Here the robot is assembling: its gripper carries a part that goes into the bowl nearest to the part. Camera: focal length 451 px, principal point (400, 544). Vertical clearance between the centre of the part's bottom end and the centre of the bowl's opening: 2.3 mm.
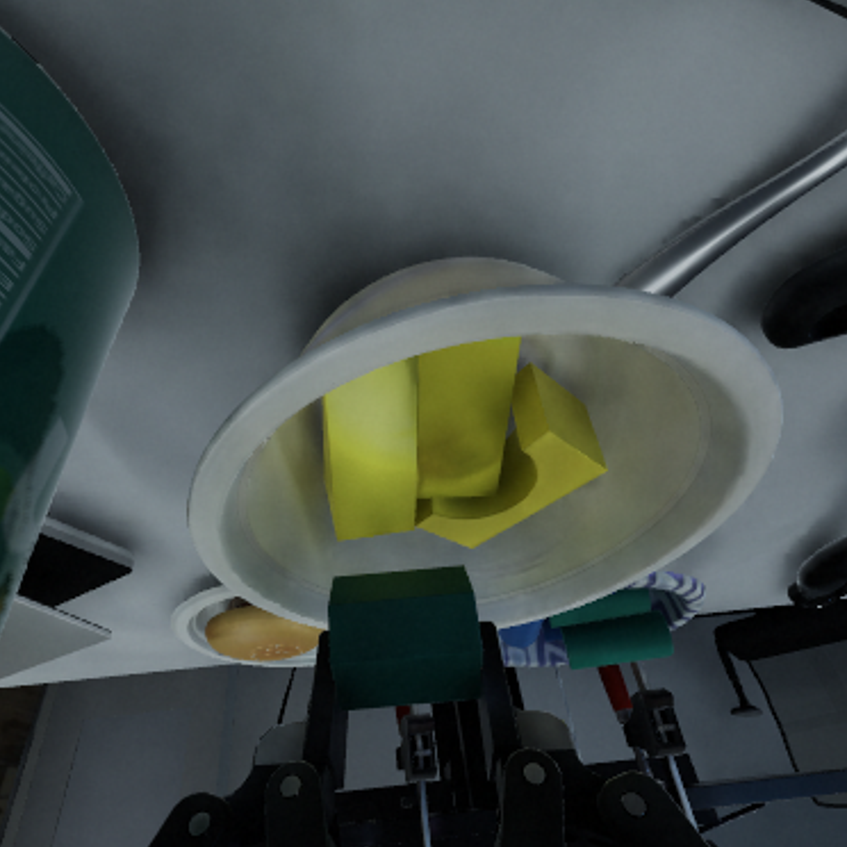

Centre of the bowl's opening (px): (472, 547)
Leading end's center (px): (399, 577)
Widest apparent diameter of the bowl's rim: 530 px
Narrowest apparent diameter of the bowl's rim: 274 px
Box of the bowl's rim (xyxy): [224, 338, 744, 629]
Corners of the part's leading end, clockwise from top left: (331, 575), (465, 563), (459, 580), (341, 590)
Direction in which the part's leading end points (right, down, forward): [-0.08, -0.93, 0.35]
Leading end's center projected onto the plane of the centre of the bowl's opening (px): (399, 571)
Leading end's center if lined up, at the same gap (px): (473, 554)

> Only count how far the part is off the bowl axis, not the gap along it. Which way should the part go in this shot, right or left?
It should go right.

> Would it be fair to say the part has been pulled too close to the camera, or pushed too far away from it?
pushed

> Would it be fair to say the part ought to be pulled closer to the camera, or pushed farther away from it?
pulled

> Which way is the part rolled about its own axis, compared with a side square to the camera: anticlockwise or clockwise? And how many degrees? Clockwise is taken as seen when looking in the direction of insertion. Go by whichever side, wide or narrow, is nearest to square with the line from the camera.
0°

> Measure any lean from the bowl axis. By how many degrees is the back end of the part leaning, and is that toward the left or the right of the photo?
2°, toward the left.

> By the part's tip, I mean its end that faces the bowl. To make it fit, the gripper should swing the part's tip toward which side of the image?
Left

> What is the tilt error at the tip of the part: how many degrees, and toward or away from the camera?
10° toward the camera
